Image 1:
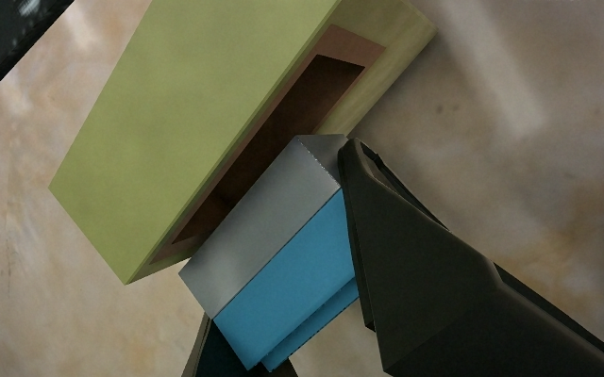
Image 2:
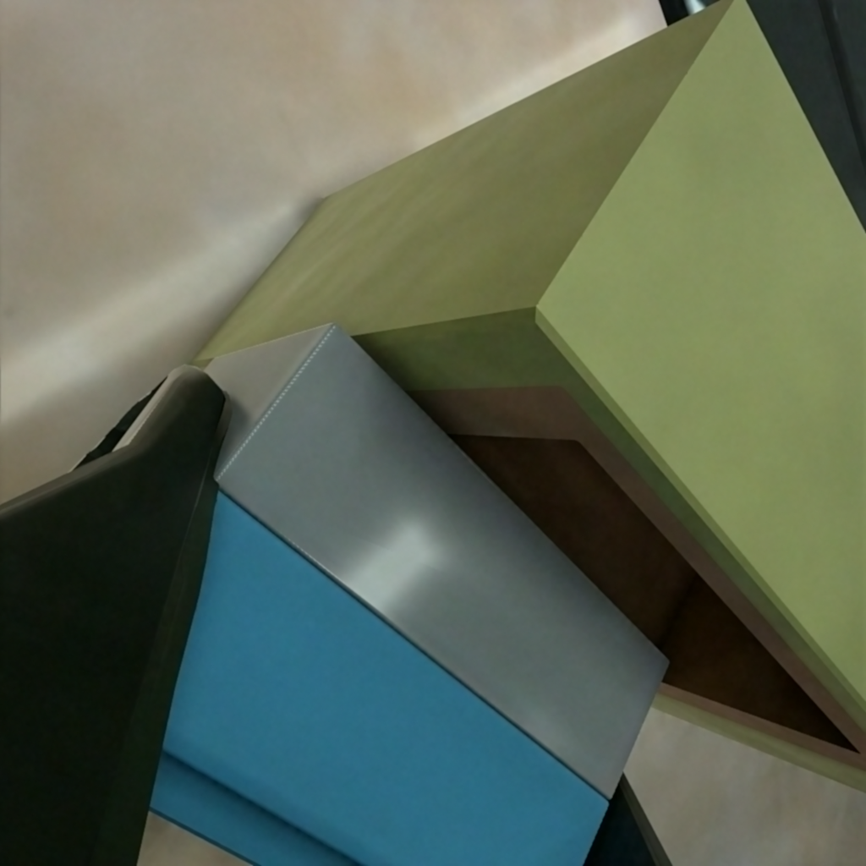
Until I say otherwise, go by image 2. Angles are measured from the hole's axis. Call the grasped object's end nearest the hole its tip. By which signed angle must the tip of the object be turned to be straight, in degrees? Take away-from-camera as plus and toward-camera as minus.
-4°
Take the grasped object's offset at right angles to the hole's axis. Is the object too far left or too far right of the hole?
left
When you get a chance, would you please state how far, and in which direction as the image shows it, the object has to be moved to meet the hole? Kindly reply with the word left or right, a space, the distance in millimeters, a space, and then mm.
right 25 mm
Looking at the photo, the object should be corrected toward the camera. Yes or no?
No
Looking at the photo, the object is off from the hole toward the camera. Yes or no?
Yes
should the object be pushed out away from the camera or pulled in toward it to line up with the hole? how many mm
pushed out away from the camera, 3 mm
